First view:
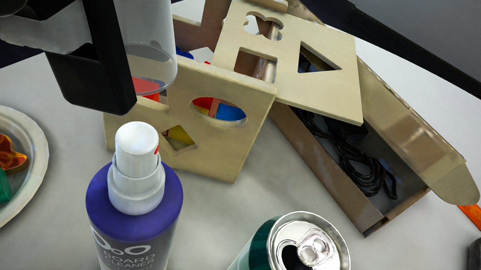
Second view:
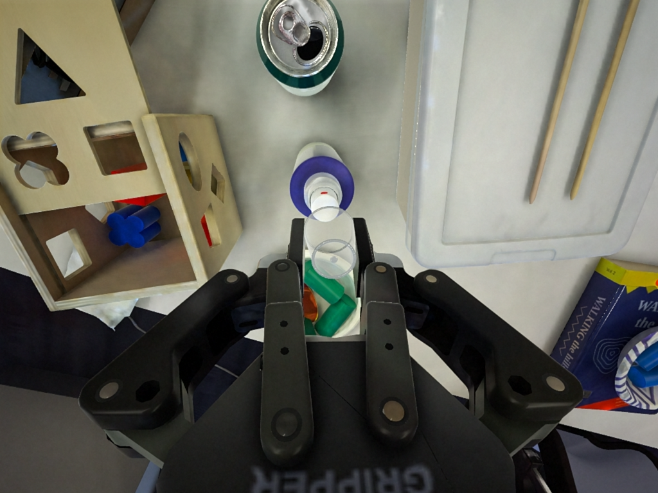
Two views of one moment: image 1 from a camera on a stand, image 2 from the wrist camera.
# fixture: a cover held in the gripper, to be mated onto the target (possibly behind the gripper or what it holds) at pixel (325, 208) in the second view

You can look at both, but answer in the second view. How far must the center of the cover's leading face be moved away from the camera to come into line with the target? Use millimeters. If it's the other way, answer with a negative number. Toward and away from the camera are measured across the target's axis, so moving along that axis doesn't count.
-0.3
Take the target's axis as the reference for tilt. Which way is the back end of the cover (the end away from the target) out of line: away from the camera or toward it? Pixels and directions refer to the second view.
Away from the camera
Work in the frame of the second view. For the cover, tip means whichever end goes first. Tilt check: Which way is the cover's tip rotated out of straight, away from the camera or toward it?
The tip is rotated 4° toward the camera.
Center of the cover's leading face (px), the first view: (137, 68)
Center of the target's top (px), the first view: (137, 136)
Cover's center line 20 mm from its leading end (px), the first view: (134, 14)
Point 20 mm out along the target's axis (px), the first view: (138, 105)
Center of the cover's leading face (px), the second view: (329, 230)
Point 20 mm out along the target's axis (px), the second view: (326, 218)
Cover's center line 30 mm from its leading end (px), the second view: (333, 258)
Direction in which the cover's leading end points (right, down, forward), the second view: [-0.06, -0.44, 0.89]
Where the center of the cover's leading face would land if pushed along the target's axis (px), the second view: (325, 209)
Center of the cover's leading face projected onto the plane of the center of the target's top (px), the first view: (136, 136)
